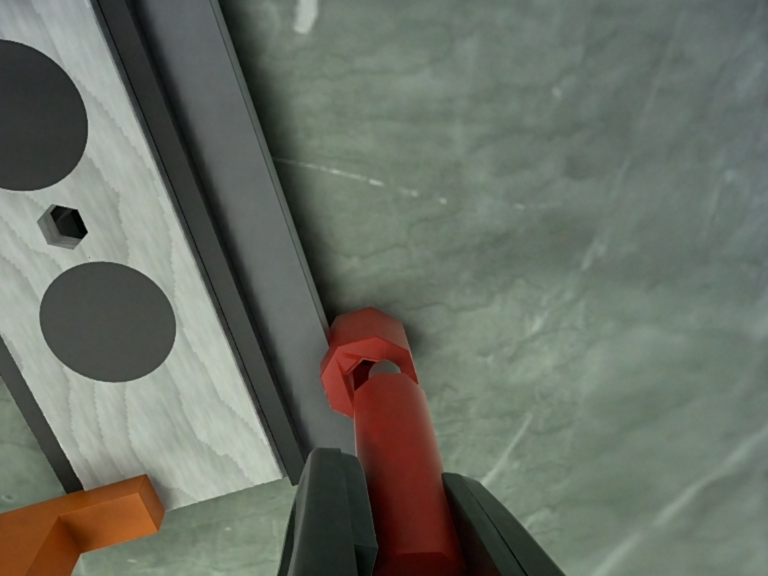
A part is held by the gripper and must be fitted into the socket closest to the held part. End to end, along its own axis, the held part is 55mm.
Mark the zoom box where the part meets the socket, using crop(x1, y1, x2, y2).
crop(280, 280, 460, 460)
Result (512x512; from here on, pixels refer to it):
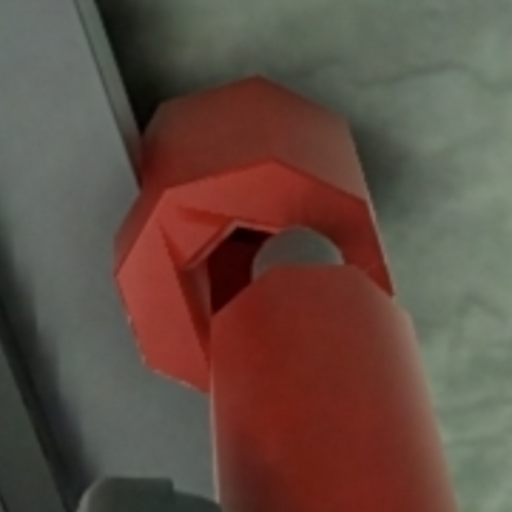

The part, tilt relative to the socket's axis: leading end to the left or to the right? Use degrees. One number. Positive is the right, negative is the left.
+1

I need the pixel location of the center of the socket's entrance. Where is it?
[256, 287]

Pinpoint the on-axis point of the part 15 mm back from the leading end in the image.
[312, 368]

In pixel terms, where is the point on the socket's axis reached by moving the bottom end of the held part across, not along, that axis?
[258, 301]

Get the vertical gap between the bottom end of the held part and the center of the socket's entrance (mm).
2.0

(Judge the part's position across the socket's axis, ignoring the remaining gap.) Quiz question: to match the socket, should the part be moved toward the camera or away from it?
Away from it

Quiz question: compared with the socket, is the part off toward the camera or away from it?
Toward it

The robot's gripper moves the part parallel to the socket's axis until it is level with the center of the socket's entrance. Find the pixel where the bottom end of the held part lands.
[292, 236]

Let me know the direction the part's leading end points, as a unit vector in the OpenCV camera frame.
[-0.07, -0.36, 0.93]

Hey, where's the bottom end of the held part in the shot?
[294, 249]
